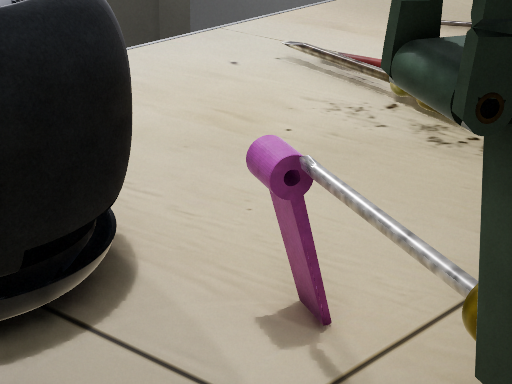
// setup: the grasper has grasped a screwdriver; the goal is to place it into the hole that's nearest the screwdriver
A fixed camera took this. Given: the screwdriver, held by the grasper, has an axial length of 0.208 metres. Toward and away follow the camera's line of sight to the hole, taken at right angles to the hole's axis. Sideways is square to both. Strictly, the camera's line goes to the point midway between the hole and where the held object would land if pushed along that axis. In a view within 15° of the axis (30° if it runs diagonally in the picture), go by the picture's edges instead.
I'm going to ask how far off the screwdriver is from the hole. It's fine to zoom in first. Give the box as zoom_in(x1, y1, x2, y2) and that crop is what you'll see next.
zoom_in(250, 100, 350, 200)
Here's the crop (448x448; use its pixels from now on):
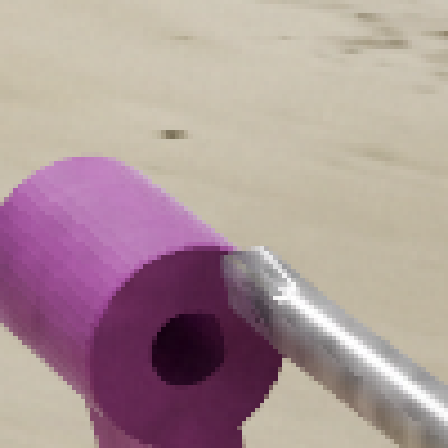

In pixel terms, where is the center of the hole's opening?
(189, 348)

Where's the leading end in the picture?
(228, 259)

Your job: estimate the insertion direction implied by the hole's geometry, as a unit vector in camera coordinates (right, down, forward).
[-0.36, -0.34, 0.87]

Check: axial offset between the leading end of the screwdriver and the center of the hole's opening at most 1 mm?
yes

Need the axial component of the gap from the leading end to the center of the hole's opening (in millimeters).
0.6 mm

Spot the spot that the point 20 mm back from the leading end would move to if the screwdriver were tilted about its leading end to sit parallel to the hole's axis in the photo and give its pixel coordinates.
(332, 342)

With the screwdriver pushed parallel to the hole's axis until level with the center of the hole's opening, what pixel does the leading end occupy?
(225, 257)

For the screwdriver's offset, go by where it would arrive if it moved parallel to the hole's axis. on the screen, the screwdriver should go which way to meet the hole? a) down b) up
a

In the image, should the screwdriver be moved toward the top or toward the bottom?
Bottom
